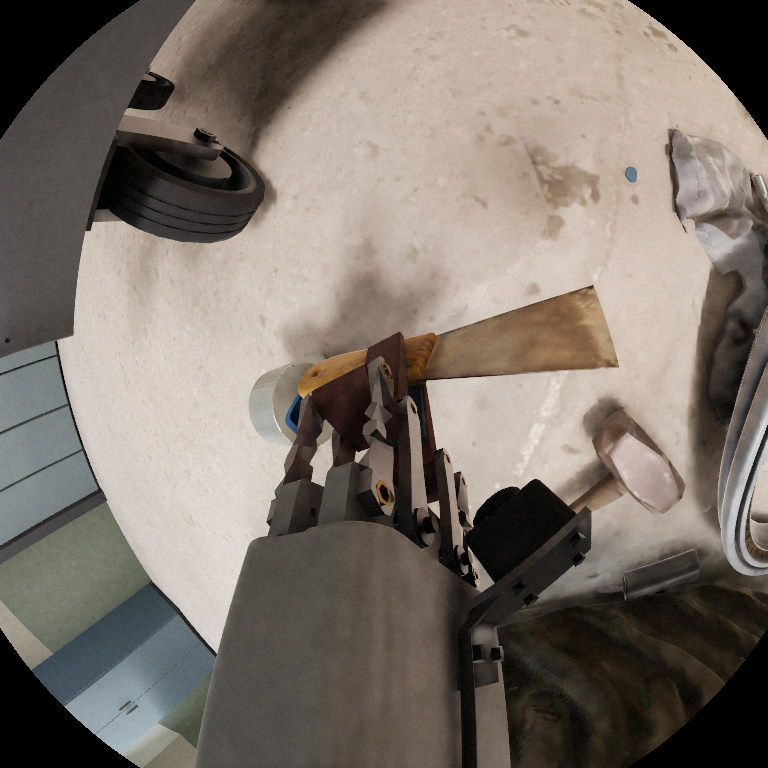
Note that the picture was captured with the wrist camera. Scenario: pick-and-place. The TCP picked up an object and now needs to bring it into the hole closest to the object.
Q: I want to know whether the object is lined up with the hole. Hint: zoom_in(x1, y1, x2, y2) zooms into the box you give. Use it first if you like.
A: zoom_in(240, 260, 470, 490)
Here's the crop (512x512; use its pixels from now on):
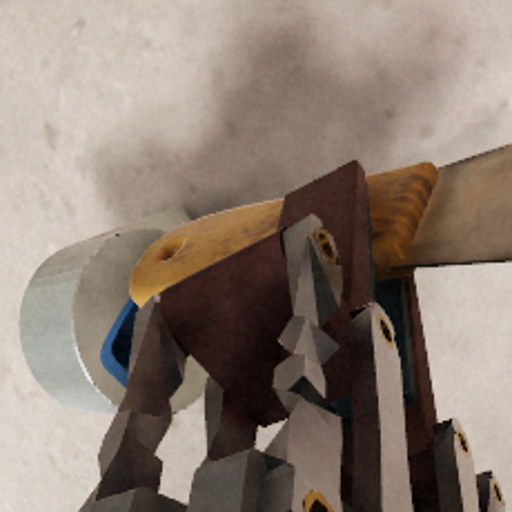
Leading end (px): (153, 276)
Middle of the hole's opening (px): (155, 321)
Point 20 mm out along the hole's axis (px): (193, 318)
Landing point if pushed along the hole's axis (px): (141, 278)
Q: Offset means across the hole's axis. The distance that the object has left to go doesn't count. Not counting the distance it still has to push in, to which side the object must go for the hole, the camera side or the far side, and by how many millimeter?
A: To the far side, 4 mm.
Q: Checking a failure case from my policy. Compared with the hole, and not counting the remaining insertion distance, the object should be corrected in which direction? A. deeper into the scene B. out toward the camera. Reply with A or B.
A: A
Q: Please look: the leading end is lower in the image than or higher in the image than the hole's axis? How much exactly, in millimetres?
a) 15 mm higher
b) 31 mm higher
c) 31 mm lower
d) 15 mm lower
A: a
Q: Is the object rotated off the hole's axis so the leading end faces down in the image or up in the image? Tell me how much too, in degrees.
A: 3 deg down
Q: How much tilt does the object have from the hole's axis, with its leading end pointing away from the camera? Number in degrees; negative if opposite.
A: -3
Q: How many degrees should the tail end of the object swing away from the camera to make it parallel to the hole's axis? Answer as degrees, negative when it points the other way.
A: -3
